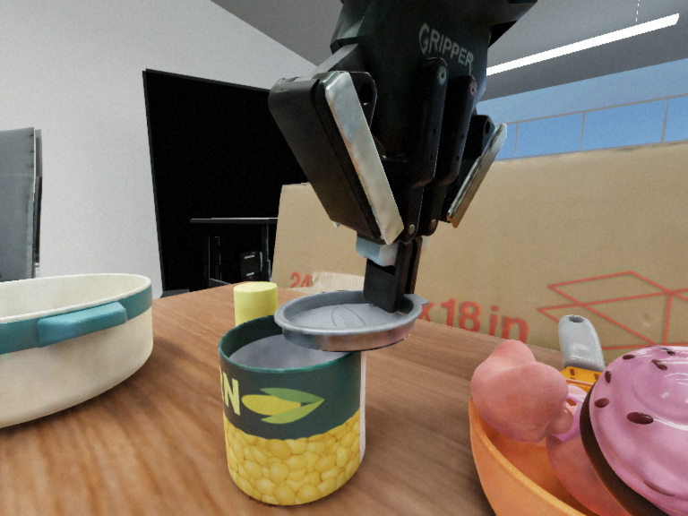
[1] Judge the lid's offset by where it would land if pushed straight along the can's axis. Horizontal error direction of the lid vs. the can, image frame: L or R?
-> R
